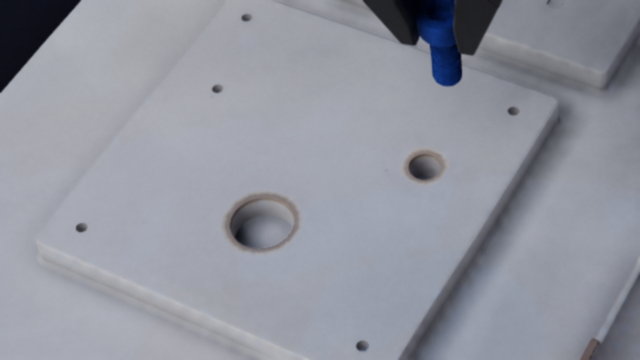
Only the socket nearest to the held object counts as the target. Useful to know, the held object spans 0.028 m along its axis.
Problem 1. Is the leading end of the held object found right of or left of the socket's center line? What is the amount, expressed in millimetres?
right, 7 mm
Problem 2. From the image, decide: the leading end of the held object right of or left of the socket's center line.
right
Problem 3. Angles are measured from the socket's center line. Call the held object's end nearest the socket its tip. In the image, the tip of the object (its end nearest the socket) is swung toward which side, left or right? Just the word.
right
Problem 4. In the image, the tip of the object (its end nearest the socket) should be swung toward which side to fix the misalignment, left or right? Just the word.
left
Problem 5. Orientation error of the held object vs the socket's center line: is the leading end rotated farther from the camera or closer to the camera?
farther
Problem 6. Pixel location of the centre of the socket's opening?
(424, 166)
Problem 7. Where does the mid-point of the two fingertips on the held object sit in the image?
(436, 39)
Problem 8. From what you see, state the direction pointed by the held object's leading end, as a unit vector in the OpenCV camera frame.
[0.13, 0.54, 0.83]
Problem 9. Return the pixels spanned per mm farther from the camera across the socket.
2.7
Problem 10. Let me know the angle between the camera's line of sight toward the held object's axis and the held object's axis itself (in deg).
36 degrees
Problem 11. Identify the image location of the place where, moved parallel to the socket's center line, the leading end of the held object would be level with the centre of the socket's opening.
(450, 162)
